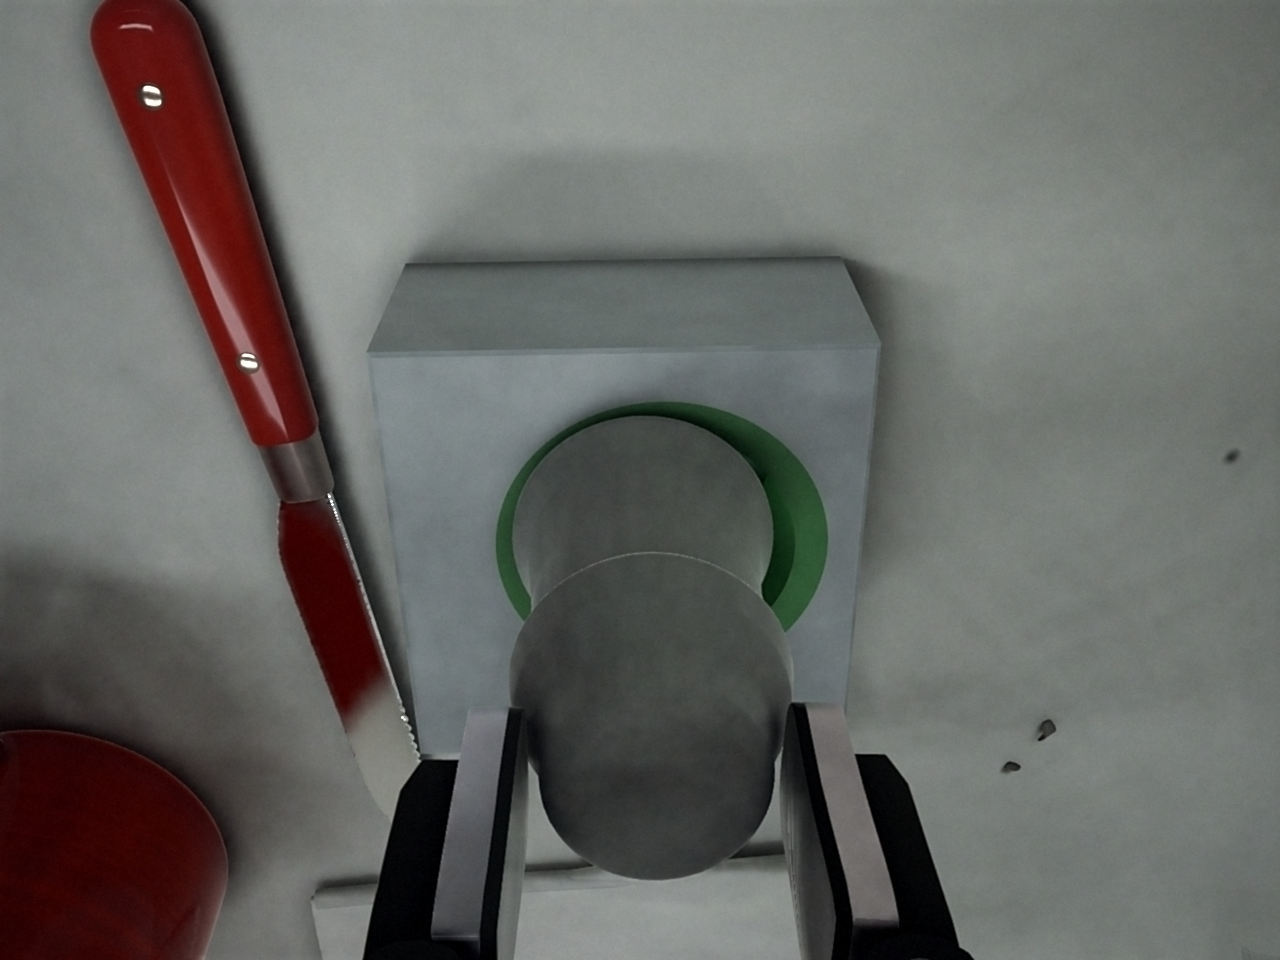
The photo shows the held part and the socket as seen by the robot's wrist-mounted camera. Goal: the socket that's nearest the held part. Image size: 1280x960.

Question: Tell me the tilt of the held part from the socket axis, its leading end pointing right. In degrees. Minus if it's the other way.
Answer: -1
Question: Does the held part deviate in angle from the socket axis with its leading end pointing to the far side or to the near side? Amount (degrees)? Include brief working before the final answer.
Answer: If it were straight, the held part would be seen about 32° from end-on
It's seen about 26° from end-on
Its back end leans 32 - 26 = 6° to the near side, so its leading end points to the far side
=> 6° to the far side
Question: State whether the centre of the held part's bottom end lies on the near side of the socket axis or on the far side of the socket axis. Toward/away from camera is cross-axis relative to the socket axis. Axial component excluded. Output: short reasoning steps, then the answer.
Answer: Leading end at [642, 534], socket at [662, 550]
Gap along the axis ≈ 4.8 mm
Pushed straight in, it lands at [642, 519]
Its miss has a component of 31.9 px to the near side
Scale that way ≈ 4.79 px/mm
Offset = 31.9 / 4.79 = 6.7 mm
=> Near side
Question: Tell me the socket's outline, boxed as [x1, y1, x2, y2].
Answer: [528, 432, 794, 656]
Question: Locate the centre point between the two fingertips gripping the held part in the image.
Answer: [653, 746]
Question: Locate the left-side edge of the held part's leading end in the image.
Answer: [513, 541]
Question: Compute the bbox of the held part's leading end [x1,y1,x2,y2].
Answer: [513, 413, 771, 645]
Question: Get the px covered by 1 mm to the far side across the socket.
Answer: 4.7
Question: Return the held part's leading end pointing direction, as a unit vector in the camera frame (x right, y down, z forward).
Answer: [-0.02, -0.40, 0.91]
